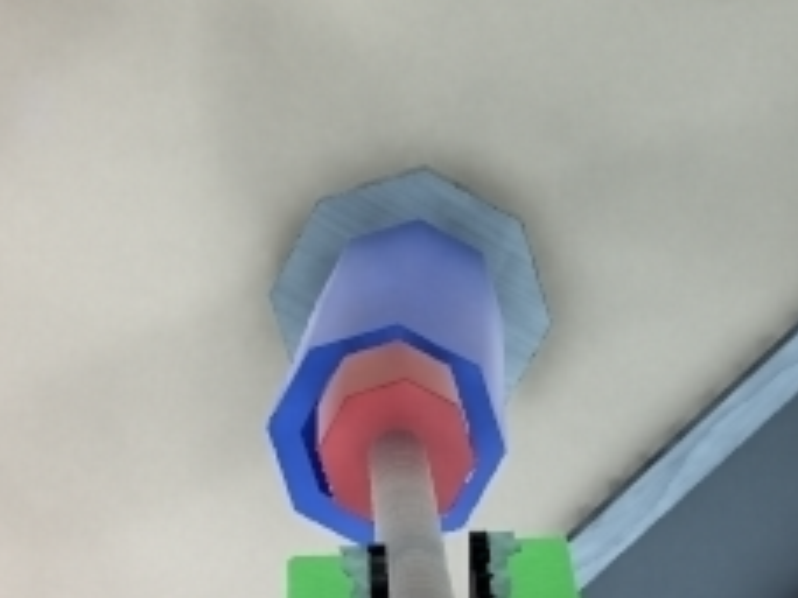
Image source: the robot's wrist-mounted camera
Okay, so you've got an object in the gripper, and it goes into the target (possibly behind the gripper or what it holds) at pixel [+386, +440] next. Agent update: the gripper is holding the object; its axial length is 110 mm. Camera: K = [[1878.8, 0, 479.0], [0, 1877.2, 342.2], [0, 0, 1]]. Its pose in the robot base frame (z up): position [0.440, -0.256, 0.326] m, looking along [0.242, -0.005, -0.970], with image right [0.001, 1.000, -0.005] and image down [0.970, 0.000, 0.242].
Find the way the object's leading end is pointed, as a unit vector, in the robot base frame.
[0.02, -0.09, -1.00]
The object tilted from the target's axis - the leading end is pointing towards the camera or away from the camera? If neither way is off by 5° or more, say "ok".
ok
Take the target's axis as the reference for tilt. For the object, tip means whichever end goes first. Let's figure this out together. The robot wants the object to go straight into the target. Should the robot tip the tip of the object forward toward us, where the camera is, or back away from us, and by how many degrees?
Forward toward us, 2 degrees.
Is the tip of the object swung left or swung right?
It's swung left.
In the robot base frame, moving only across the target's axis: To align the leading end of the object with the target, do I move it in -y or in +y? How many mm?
-y, 1 mm
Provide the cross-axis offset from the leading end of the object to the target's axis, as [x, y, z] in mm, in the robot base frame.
[5.2, -1.0, 0.0]
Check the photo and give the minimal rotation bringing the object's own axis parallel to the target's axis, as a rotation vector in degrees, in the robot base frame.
[5, 1, 0]
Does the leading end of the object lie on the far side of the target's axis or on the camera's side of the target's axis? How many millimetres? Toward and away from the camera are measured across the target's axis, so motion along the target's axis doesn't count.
Camera's side, 5 mm
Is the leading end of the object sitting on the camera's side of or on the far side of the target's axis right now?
Camera's side
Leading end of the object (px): x=391, y=411
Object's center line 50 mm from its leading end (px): x=408, y=534
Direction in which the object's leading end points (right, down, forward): [-0.08, -0.22, 0.97]
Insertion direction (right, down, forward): [0.01, -0.24, 0.97]
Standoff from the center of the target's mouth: 4 mm
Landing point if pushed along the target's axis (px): x=393, y=403
